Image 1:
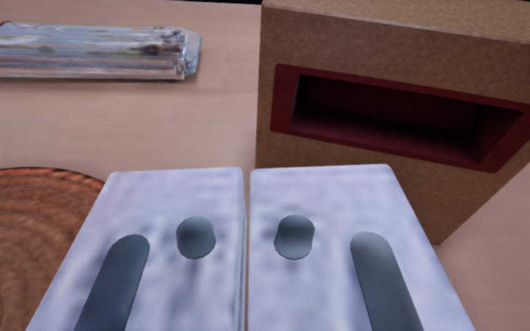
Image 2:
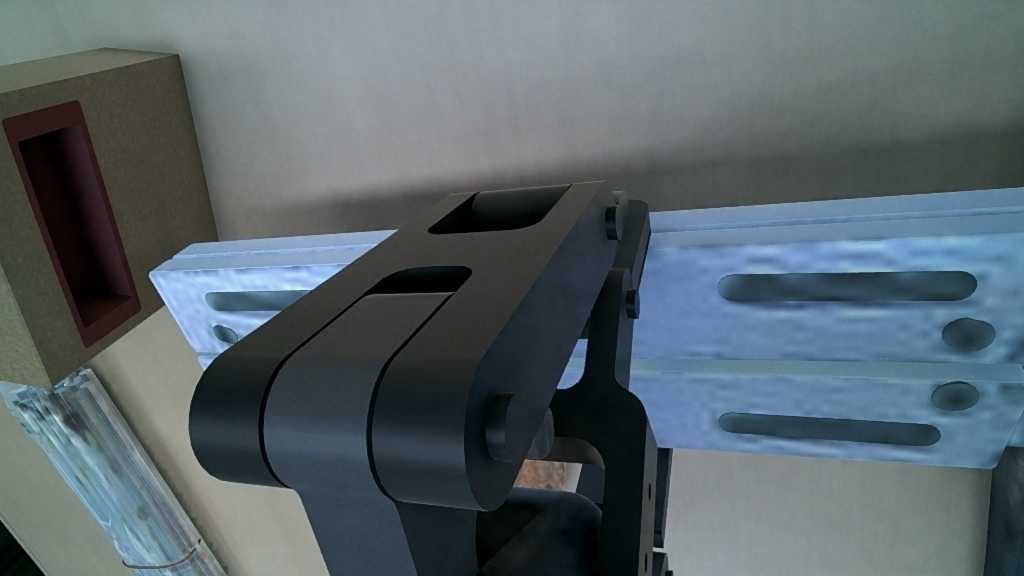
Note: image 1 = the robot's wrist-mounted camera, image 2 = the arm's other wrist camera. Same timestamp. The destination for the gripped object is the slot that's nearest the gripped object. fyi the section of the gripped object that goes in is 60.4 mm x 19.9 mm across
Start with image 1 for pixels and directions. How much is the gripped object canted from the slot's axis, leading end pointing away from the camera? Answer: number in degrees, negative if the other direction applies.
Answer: 4

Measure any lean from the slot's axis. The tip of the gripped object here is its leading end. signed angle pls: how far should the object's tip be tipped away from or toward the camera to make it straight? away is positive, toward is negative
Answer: -4°

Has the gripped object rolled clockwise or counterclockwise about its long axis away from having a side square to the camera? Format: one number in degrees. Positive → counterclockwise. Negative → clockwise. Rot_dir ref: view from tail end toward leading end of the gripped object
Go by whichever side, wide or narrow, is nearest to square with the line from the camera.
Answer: 2

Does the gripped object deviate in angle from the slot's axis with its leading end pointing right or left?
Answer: Left

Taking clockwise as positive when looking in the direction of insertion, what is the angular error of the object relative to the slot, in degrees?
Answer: -4°

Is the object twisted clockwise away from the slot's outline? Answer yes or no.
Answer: No

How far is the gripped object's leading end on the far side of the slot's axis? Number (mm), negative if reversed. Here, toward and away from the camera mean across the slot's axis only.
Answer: -3.7
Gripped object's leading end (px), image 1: [253, 194]
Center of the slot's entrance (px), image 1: [392, 121]
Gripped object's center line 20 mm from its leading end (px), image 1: [253, 273]
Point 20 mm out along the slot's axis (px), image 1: [397, 168]
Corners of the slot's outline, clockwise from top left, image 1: [297, 72], [526, 110], [477, 165], [288, 129]
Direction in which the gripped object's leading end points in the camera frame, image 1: [-0.03, -0.67, 0.74]
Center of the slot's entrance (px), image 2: [81, 229]
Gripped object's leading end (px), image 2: [212, 334]
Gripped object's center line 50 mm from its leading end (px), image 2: [335, 334]
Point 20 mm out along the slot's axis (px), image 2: [137, 237]
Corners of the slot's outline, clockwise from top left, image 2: [15, 142], [79, 122], [132, 297], [84, 329]
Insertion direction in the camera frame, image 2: [-0.98, -0.14, 0.15]
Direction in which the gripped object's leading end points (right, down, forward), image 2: [-0.94, 0.03, 0.35]
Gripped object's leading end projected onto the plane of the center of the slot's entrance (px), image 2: [115, 318]
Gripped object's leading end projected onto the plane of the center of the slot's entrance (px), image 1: [281, 105]

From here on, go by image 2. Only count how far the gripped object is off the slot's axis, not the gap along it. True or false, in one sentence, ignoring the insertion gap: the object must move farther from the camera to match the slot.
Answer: False, it must not move farther from the camera.

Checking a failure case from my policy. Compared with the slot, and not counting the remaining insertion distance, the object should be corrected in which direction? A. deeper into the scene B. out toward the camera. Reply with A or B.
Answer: B
